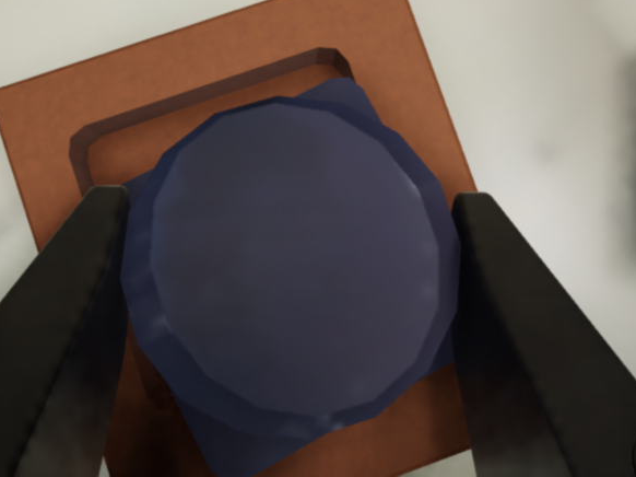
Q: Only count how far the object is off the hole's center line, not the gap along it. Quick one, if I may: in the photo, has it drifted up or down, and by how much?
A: Down, 6.6 mm

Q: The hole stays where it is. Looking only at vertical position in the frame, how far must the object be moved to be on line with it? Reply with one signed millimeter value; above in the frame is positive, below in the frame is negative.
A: +6.6 mm

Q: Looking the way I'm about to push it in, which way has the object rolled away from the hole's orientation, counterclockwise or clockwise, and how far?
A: Counterclockwise, 8.9°.

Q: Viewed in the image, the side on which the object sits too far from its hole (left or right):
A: Right

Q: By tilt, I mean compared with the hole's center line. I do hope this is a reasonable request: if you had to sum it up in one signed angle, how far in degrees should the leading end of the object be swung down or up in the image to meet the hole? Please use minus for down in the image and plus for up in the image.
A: +5.0°

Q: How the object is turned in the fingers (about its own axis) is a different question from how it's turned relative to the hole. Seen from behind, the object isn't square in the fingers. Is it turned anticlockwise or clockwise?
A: anticlockwise
